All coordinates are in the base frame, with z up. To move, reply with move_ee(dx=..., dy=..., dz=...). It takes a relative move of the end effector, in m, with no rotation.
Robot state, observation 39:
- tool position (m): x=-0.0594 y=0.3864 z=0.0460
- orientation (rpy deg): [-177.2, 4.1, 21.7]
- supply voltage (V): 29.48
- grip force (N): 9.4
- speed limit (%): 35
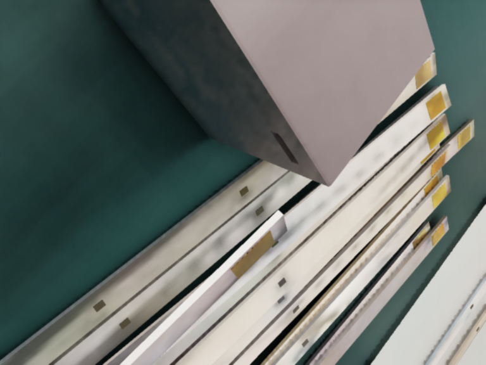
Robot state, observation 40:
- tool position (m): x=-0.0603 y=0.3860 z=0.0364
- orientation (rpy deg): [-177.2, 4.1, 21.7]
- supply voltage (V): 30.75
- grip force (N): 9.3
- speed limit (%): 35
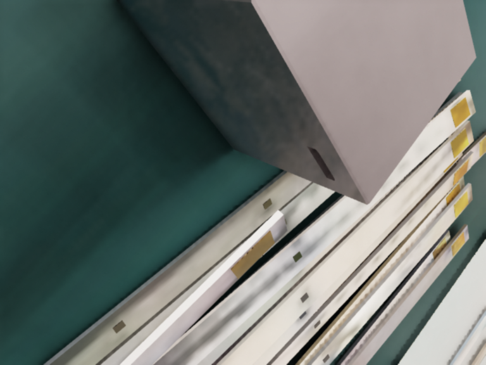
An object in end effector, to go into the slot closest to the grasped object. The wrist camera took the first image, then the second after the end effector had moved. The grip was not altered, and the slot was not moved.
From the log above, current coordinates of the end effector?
x=-0.0603 y=0.3860 z=0.0364
